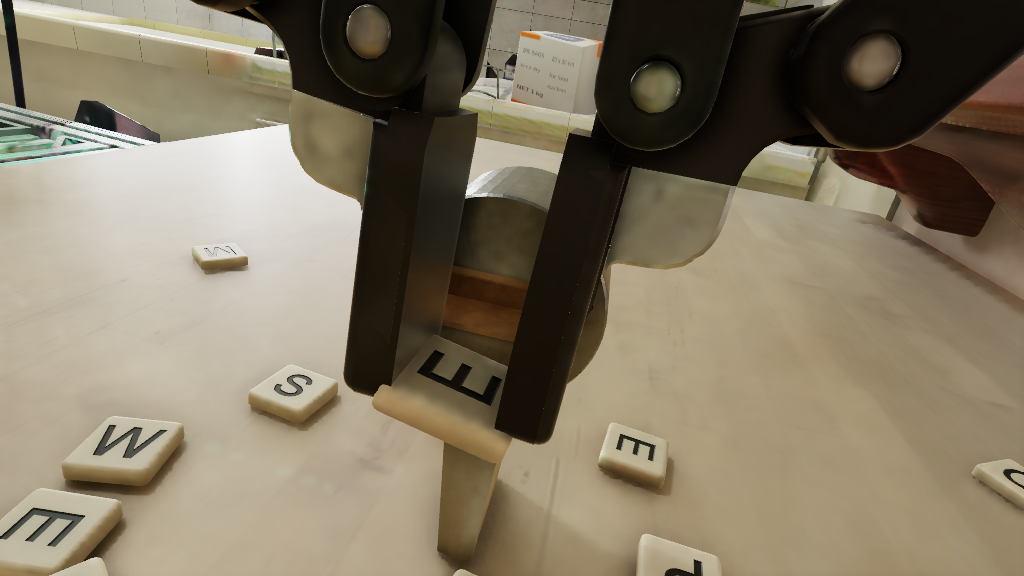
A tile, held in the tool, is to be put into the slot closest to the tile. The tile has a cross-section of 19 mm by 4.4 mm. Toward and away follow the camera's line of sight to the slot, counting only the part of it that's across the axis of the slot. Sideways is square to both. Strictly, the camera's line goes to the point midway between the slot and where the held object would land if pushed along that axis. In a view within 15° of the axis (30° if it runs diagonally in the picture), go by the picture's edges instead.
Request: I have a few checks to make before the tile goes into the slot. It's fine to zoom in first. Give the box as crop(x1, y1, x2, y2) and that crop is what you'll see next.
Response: crop(370, 210, 660, 500)
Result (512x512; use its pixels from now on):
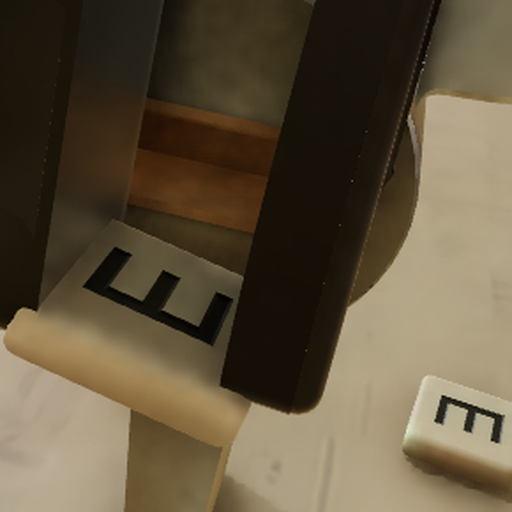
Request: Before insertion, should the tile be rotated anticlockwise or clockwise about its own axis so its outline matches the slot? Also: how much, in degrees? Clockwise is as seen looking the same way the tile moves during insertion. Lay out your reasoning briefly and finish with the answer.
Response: Across its leading end, its midline runs from (90, 227) to (280, 312)
Matched to the slot, that would run from (86, 245) to (286, 294)
So it's rolled about 12° clockwise
Final answer: anticlockwise, 12°
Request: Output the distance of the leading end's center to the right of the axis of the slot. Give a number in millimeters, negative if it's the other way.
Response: 1.8
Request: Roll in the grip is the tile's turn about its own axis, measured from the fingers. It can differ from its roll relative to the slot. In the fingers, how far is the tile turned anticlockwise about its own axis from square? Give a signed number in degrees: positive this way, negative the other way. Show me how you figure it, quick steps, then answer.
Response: Across its leading end, its midline runs from (90, 227) to (280, 312)
Square in the fingers, that would run from (86, 242) to (285, 297)
So it's rolled about 9° clockwise
Final answer: -9
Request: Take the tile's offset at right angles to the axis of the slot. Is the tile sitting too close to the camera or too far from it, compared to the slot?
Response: Too far
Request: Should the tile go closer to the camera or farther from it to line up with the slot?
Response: Closer
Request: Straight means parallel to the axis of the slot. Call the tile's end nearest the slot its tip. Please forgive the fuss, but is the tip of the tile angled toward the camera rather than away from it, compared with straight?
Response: No
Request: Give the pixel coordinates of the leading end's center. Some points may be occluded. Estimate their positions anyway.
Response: (184, 269)
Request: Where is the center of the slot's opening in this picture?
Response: (217, 170)
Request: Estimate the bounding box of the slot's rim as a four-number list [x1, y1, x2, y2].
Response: [99, 100, 343, 239]
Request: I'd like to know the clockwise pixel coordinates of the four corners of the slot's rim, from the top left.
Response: (108, 100), (343, 153), (324, 239), (99, 186)
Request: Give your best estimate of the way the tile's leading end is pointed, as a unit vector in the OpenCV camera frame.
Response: [0.18, -0.29, 0.94]
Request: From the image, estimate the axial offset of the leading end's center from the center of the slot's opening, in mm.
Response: 13.8 mm
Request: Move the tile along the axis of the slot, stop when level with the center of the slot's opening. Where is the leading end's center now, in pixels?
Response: (218, 204)
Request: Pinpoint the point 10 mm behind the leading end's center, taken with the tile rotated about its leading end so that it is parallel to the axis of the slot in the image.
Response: (153, 329)
